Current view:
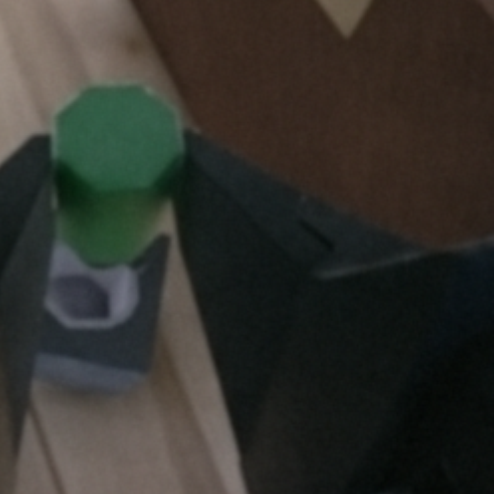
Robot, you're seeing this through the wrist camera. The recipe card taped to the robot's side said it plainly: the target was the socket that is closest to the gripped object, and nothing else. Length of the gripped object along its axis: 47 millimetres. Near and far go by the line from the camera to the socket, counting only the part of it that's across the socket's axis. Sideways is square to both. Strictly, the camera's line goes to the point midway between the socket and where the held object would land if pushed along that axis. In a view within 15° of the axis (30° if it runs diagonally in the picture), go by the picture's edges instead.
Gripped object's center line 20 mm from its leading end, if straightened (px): (119, 205)
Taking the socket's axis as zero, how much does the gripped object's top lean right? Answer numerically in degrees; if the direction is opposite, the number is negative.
-6
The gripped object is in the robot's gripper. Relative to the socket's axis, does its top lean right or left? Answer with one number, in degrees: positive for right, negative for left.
-6
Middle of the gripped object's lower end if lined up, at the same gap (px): (102, 249)
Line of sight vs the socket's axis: 20°
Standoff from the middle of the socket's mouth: 22 mm
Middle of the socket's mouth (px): (87, 280)
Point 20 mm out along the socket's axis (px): (100, 253)
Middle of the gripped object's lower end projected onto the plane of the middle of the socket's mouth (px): (89, 274)
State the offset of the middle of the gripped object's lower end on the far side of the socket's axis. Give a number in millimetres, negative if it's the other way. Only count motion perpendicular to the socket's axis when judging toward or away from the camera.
+2
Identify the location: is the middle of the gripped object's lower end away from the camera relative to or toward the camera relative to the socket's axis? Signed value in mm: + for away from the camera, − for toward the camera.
+2
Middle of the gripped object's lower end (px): (103, 243)
